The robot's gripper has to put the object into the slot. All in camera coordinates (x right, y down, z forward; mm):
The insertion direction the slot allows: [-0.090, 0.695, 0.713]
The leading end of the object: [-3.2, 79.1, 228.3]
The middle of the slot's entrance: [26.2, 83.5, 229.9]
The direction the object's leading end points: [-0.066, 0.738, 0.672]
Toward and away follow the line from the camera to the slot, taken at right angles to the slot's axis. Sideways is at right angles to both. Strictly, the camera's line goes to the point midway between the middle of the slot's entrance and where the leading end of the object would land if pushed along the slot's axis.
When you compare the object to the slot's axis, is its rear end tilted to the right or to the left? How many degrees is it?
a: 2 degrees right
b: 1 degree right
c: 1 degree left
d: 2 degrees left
d
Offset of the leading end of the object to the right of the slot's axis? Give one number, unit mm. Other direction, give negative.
-29
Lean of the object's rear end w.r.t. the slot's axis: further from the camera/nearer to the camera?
further
